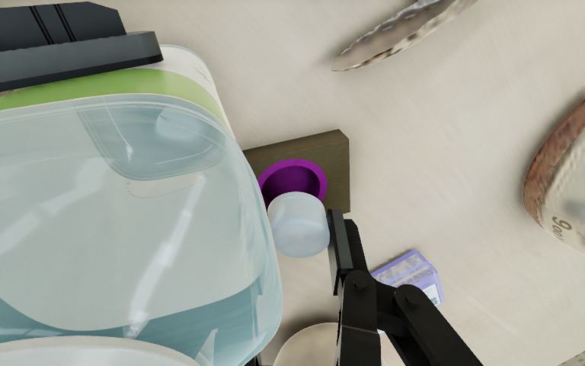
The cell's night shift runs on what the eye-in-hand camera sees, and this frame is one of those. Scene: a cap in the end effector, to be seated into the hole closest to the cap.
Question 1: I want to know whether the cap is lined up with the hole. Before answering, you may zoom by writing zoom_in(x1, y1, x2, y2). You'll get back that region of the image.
zoom_in(250, 150, 370, 270)
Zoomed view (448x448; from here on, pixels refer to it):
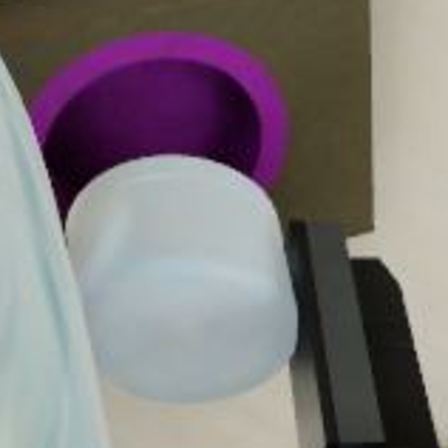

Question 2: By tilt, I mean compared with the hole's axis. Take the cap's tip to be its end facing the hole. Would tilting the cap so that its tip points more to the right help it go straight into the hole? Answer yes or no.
no

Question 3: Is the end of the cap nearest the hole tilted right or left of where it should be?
right

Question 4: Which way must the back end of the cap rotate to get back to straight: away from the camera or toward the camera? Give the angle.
Toward the camera, 3°

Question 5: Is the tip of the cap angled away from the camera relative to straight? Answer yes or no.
no

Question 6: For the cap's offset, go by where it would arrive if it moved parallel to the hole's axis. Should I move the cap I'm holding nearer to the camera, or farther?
I should move it nearer.

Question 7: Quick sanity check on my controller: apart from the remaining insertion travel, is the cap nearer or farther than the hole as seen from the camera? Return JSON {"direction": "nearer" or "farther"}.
{"direction": "farther"}
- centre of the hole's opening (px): (154, 155)
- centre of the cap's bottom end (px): (172, 233)
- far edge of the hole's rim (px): (184, 235)
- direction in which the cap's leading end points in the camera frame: [0.02, -0.65, 0.76]
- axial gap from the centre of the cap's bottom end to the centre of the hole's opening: 12 mm
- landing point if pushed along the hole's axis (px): (154, 185)
